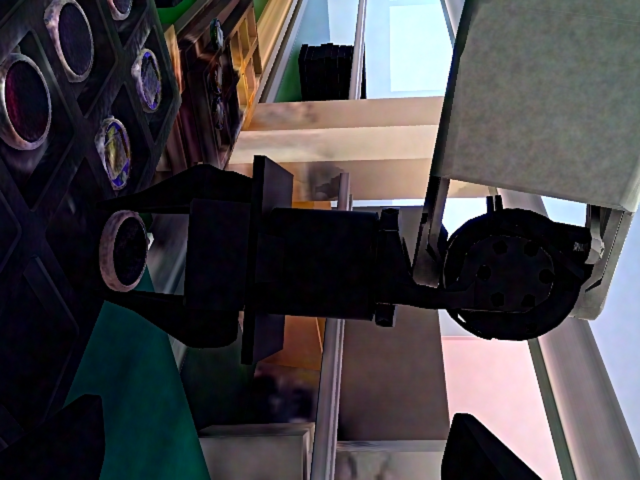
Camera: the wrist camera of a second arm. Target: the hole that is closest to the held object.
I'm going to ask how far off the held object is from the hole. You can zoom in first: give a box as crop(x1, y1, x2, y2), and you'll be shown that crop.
crop(0, 90, 280, 370)
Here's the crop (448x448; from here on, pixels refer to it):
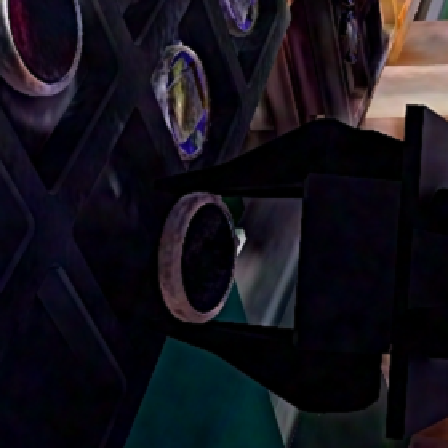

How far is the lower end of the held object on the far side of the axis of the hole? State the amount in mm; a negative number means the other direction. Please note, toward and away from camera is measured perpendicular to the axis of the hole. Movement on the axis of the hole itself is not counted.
3

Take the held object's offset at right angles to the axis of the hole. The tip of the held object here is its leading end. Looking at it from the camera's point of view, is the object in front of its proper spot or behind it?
behind

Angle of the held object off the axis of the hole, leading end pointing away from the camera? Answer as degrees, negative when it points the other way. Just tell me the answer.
5

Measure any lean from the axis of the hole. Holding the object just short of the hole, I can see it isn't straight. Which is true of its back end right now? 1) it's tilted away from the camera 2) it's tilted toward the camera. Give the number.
2

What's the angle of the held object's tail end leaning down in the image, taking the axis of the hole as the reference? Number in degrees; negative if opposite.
4

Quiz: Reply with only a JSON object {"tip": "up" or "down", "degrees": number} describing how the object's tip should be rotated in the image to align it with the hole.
{"tip": "down", "degrees": 4}
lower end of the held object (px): (188, 256)
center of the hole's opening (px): (139, 228)
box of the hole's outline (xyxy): [70, 100, 193, 358]
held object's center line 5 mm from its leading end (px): (201, 257)
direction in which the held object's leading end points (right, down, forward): [-0.98, -0.05, 0.19]
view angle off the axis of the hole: 64 degrees
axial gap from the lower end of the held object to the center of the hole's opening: 16 mm
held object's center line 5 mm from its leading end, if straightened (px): (201, 256)
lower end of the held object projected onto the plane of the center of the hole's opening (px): (144, 257)
